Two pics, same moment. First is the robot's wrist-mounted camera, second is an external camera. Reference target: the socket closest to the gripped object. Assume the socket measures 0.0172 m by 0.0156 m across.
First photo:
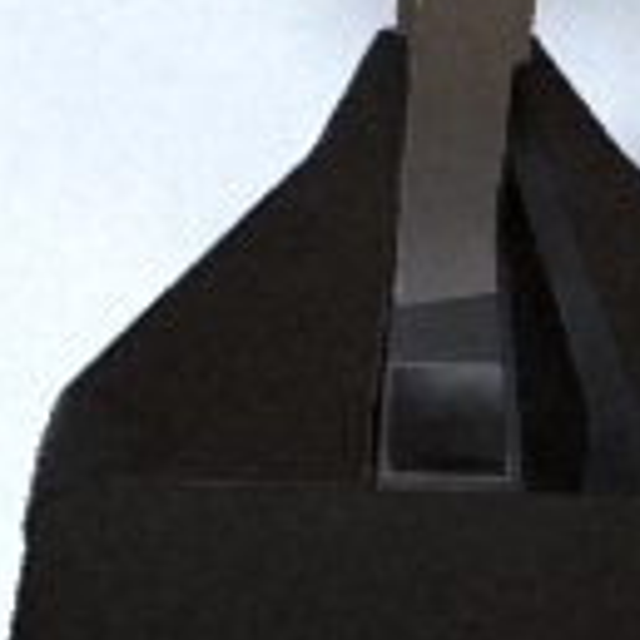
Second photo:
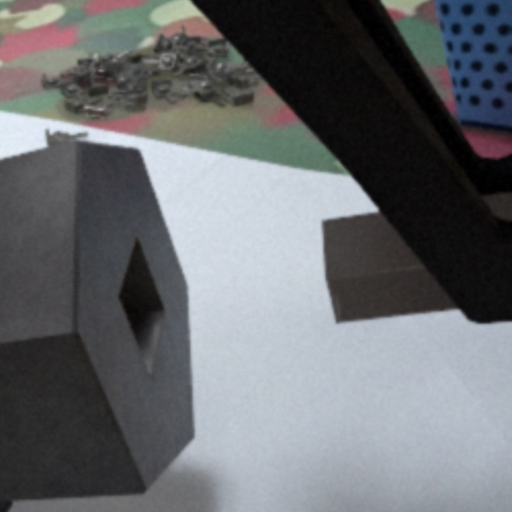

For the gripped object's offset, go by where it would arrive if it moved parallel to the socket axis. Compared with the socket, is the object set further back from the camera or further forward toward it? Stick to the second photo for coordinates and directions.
Further back
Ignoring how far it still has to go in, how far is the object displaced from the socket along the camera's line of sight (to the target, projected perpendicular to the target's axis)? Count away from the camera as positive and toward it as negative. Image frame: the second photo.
+5 mm
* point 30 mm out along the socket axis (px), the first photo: [475, 270]
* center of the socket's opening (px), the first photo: [456, 419]
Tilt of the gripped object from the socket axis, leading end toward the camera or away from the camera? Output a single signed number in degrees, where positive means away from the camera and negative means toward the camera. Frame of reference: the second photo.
-1
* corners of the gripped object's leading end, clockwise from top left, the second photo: [320, 220], [332, 266], [336, 323], [324, 277]
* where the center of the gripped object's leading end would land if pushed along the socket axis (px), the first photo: [424, 404]
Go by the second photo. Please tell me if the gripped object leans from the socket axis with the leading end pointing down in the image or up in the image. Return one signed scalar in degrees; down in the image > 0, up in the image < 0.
-1
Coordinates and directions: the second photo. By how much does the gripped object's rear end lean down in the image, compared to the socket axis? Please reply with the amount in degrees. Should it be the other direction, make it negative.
1
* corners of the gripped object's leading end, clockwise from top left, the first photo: [380, 238], [477, 225], [499, 293], [398, 307]
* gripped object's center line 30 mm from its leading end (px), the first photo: [457, 77]
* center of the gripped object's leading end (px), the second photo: [328, 271]
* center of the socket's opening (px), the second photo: [143, 304]
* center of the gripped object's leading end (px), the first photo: [439, 265]
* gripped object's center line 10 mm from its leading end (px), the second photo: [400, 261]
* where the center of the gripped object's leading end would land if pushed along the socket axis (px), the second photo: [150, 299]
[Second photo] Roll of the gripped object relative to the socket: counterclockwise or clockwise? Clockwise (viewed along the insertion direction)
counterclockwise
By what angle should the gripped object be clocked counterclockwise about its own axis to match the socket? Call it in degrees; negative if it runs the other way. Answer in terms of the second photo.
-12
